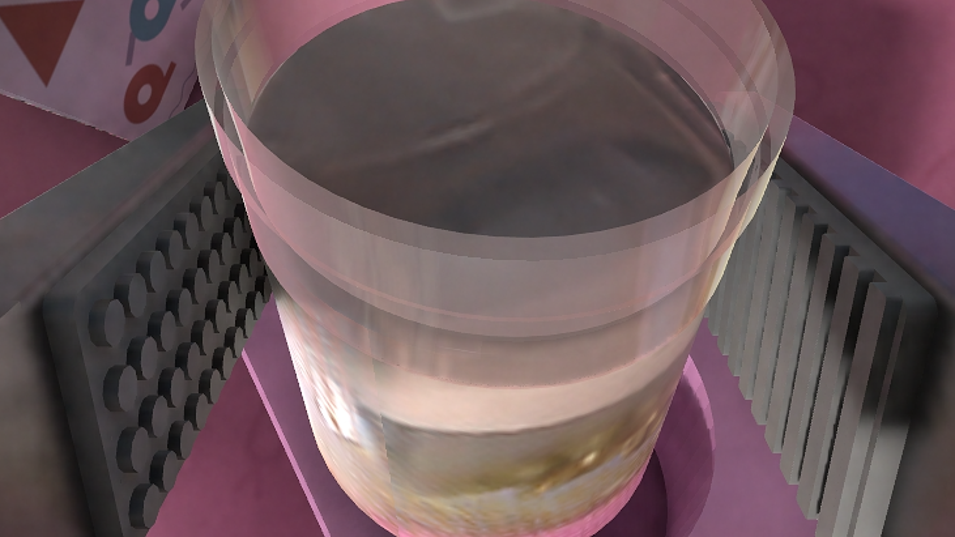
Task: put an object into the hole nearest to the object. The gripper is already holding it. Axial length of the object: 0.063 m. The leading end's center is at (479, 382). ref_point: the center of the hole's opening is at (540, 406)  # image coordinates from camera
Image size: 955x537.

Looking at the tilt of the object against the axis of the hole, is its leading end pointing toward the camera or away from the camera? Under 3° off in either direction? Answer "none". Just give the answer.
toward
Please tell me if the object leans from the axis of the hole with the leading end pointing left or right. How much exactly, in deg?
1° right
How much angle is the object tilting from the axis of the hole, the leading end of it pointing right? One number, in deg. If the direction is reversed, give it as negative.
1
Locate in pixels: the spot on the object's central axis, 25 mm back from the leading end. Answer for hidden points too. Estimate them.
(482, 278)
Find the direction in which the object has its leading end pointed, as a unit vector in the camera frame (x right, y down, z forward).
[-0.02, 0.65, 0.76]
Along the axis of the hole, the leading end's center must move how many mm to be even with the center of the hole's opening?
7.5 mm
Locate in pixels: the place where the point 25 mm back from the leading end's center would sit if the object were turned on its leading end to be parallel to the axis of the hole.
(483, 296)
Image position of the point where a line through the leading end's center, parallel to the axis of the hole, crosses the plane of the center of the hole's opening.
(479, 403)
